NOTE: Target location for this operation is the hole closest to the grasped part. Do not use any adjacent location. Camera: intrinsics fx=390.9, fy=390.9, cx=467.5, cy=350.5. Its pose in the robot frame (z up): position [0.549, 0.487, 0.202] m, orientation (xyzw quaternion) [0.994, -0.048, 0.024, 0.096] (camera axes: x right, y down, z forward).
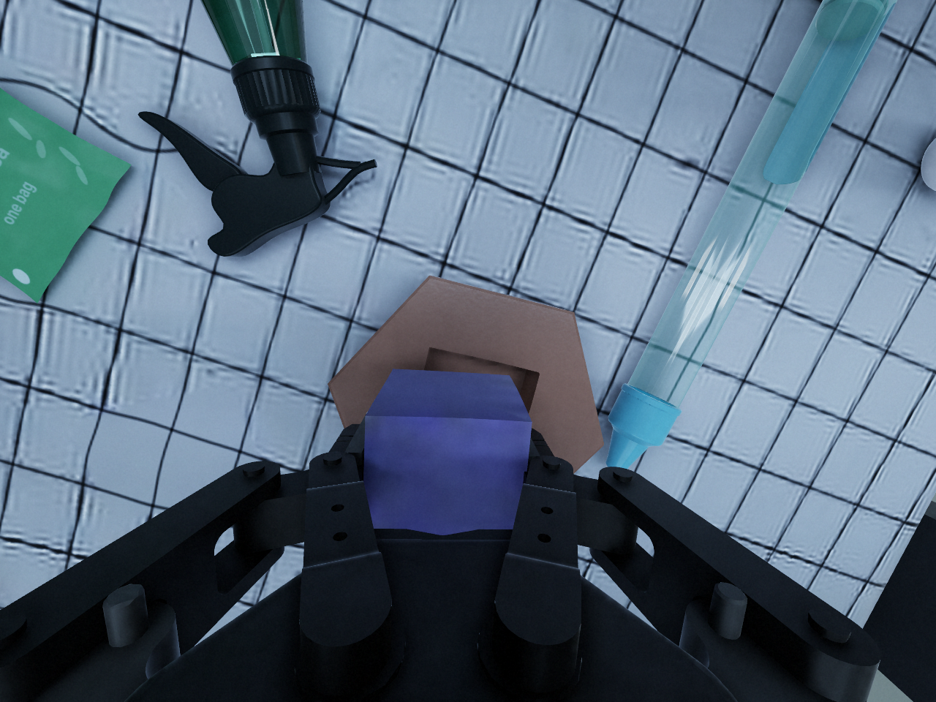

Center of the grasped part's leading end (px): (448, 428)
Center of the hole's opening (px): (471, 415)
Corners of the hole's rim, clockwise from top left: (429, 346), (540, 372), (509, 479), (402, 458)
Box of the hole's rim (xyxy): [402, 346, 540, 479]
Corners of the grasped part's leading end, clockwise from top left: (392, 368), (510, 374), (499, 484), (389, 480)
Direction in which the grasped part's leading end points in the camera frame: [-0.06, -0.22, 0.97]
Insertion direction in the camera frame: [-0.06, -0.19, 0.98]
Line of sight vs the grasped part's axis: 24°
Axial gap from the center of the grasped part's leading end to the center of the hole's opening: 21.4 mm
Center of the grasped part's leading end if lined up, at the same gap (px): (474, 433)
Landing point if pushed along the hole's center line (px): (447, 412)
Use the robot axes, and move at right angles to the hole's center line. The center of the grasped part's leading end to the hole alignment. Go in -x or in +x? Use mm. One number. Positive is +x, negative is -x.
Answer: 11.0
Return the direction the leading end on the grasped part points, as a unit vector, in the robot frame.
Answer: [0.00, 0.04, -1.00]
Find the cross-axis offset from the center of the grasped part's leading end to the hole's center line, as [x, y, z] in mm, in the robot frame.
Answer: [11.0, -3.2, 0.0]
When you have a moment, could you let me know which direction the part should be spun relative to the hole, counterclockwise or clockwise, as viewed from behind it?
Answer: Clockwise
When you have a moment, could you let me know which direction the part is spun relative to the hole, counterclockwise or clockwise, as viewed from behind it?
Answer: Counterclockwise
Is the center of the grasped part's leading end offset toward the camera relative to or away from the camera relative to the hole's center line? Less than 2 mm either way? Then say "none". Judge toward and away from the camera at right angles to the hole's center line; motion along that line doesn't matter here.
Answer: Toward
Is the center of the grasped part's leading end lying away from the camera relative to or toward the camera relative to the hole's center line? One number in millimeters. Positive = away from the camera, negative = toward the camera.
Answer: -3.2
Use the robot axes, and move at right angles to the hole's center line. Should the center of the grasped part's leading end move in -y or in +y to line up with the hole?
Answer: -y
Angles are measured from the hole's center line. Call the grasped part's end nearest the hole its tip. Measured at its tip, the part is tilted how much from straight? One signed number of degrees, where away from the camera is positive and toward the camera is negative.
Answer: -2°
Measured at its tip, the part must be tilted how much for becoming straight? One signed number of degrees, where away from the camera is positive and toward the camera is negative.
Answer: +2°
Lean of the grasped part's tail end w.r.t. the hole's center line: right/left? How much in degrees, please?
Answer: 0°
